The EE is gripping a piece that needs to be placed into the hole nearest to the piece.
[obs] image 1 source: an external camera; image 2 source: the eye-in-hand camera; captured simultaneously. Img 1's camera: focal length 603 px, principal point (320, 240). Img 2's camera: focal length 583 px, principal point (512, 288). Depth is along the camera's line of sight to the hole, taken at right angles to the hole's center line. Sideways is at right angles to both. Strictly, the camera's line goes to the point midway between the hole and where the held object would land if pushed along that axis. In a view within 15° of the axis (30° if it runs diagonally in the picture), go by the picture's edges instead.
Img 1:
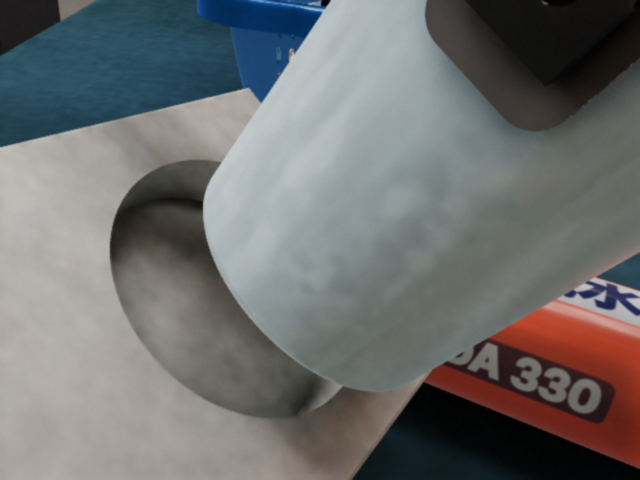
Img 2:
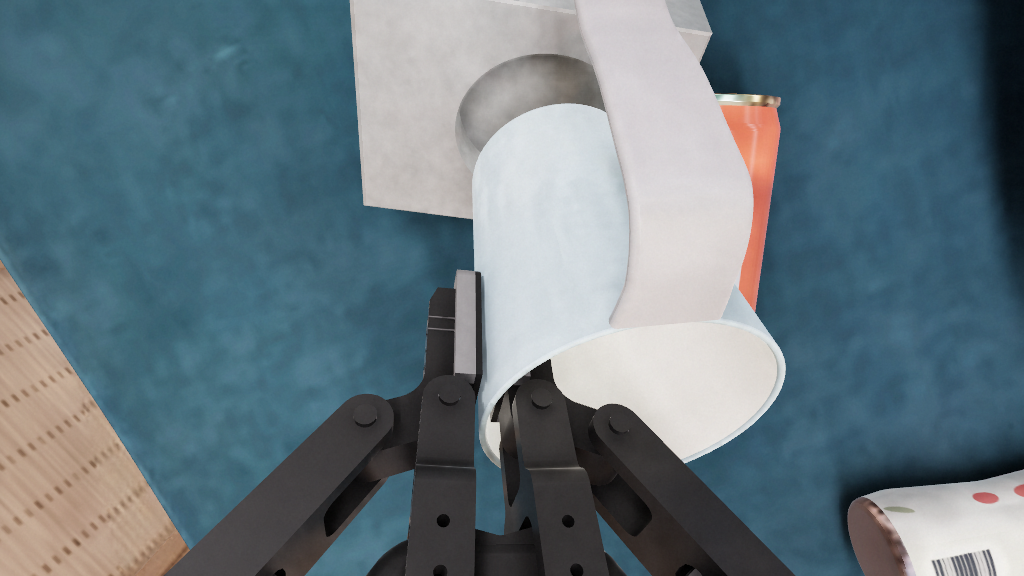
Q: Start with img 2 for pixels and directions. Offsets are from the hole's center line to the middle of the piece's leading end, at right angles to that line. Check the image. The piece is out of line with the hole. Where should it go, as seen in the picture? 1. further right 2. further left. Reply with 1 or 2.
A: 2

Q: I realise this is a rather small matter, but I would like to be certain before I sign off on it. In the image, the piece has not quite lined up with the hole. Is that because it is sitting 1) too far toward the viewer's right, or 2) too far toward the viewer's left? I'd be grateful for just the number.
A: 1

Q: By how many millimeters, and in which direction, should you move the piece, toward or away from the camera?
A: 10 mm toward the camera

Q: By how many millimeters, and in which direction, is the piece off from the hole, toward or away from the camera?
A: 10 mm away from the camera

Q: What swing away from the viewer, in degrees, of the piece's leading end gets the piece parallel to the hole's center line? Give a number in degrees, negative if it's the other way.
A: -2

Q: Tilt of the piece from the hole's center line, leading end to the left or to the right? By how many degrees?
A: Left, 10°

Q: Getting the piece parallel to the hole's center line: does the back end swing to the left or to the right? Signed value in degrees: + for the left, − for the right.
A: 10
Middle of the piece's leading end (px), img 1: (317, 271)
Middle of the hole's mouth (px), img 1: (250, 276)
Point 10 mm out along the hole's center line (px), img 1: (274, 255)
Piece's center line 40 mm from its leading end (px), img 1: (446, 151)
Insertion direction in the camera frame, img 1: [-0.60, 0.51, 0.62]
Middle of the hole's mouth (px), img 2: (542, 136)
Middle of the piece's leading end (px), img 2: (554, 176)
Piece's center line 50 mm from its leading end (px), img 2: (584, 270)
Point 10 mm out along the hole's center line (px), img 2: (542, 152)
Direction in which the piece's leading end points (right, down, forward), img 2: [-0.15, -0.73, 0.67]
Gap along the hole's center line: 12 mm
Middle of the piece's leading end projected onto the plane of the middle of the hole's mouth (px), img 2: (554, 156)
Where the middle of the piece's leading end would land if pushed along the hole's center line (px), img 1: (287, 294)

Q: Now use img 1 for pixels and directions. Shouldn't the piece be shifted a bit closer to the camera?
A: Yes

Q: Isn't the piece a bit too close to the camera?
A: No

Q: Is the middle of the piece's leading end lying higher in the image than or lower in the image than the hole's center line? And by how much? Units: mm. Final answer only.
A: Lower, 9 mm

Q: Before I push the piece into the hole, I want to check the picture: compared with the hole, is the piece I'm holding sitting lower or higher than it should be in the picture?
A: lower
